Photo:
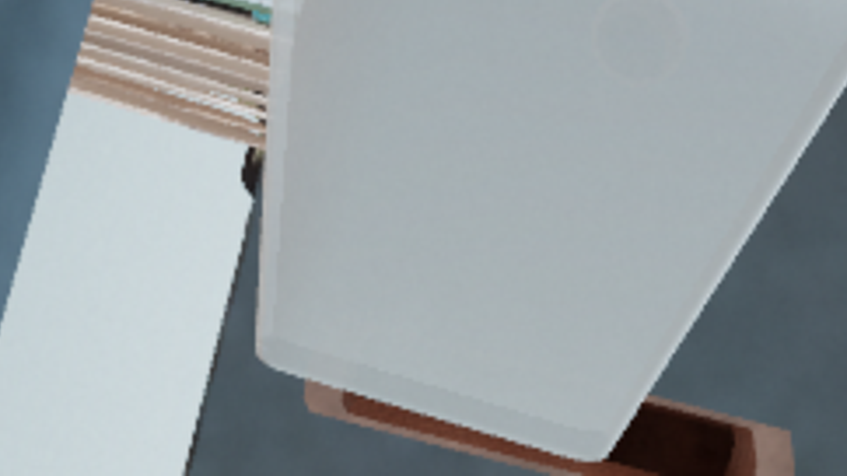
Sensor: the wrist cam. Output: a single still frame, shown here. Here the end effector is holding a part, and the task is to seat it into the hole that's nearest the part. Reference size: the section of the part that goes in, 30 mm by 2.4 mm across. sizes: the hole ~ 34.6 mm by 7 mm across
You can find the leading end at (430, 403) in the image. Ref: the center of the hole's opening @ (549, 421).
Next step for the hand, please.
Swing the part's back end 5° to the left and 17° toward the bottom of the picture, pivoting on its leading end. Move the part 9.7 mm to the right and 1.6 mm toward the bottom of the picture. Then push it straight in.
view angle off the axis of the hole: 4°
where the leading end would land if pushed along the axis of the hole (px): (431, 400)
